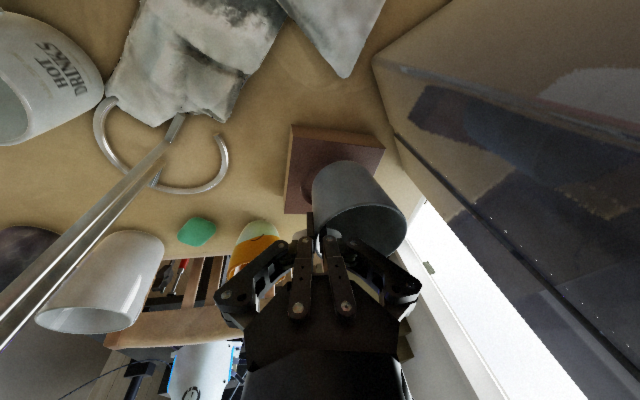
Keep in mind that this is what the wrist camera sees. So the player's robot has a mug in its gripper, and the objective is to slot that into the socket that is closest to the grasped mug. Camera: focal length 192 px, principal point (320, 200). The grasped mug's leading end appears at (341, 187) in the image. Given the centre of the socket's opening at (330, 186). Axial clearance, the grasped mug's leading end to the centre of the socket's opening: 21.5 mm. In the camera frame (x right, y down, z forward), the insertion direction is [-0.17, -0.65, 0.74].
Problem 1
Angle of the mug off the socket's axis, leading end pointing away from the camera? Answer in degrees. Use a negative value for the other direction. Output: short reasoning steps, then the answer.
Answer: If it were straight, the mug would be seen about 41° from end-on
It's seen about 36° from end-on
Its back end leans 41 - 36 = 5° toward the camera, so its leading end points away from the camera
So: 5

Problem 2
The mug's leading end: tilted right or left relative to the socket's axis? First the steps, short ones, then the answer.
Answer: Leading end at (341, 187)
50 mm back along its center line: (350, 213)
If it were straight, that would be at (353, 215)
The difference has a component of 1.4 px left
At about 0.92 px/mm, that's 1.4 / 0.92 = 1.5 mm
Its back end leans asin(1.5 / 50) = 2° that way, so its leading end points right
So: Right

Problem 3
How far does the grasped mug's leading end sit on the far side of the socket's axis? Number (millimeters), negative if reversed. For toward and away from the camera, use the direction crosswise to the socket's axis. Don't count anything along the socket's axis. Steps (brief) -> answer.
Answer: Leading end at (341, 187), socket at (330, 186)
Gap along the axis ≈ 21.5 mm
Pushed straight in, it lands at (337, 178)
Its miss has a component of 4.6 px toward the camera
Scale that way ≈ 0.56 px/mm
Offset = 4.6 / 0.56 = 8.2 mm
So: -8.2

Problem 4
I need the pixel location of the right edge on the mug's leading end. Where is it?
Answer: (370, 177)

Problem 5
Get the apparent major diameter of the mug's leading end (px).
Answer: 61

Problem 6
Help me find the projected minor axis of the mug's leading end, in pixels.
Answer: 49

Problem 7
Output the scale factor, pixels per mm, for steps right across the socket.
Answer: 0.7
